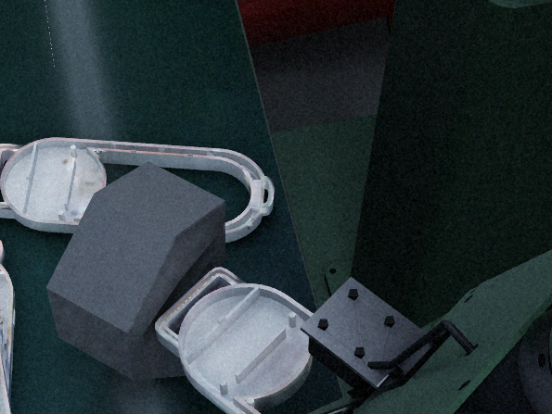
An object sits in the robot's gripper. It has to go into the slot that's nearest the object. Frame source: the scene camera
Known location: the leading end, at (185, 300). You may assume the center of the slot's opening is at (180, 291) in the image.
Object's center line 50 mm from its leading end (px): (261, 356)
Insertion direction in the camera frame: [-0.85, -0.45, 0.26]
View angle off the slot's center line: 72.9°
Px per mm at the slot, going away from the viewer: 0.6
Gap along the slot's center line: 6.4 mm
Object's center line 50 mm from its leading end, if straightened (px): (273, 347)
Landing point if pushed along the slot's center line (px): (174, 294)
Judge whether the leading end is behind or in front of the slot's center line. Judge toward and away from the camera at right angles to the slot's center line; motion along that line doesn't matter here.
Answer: In front
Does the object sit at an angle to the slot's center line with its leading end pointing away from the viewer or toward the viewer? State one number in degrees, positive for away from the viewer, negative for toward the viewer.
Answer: 10.2
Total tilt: 12.6°
